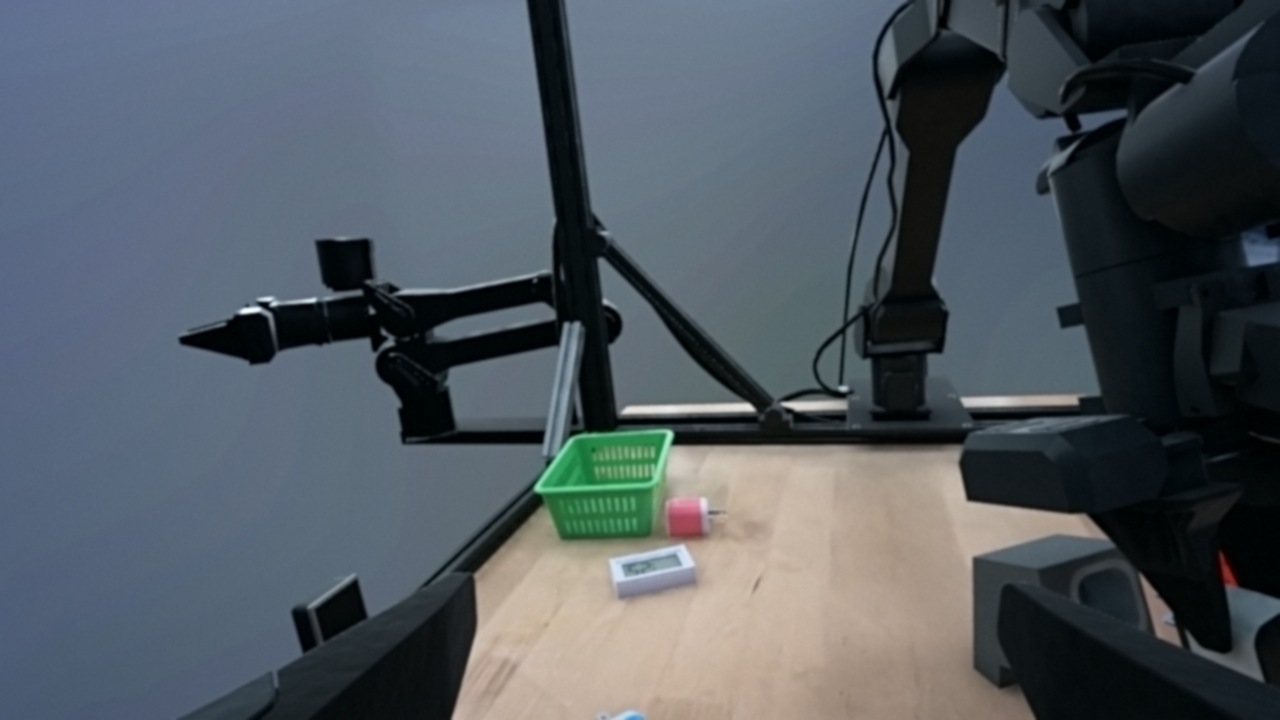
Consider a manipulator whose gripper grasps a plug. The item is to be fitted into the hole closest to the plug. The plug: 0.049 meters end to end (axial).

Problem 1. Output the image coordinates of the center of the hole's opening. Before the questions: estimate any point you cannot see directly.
[1109, 604]

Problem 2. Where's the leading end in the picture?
[1161, 604]

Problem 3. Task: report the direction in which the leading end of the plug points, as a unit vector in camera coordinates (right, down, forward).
[-0.23, 0.00, 0.97]

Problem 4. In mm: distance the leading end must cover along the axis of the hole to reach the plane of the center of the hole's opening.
28.4 mm

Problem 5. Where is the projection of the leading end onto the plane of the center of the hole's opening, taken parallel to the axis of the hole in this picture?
[1105, 593]

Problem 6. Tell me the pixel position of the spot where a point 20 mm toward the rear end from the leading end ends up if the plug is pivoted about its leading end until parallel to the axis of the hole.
[1206, 613]

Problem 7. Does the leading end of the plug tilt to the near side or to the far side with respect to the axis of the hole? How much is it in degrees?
4 degrees to the near side

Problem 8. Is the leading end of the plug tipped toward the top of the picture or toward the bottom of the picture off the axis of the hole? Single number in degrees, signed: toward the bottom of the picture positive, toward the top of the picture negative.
-9

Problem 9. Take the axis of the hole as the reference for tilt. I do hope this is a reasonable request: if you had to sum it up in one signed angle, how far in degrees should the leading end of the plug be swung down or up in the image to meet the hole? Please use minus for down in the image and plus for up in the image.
-9°

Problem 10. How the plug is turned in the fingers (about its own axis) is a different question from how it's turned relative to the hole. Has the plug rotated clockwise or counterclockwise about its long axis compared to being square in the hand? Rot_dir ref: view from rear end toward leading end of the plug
Counterclockwise

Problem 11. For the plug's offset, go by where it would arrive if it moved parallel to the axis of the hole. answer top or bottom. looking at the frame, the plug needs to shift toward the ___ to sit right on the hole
bottom

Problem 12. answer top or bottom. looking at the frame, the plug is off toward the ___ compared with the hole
top

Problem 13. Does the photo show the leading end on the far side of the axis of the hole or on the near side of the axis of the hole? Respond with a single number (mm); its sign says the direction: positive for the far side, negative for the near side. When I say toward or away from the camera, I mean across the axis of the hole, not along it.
-2.2

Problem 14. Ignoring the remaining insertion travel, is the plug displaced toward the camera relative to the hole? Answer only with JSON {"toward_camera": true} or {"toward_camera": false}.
{"toward_camera": true}
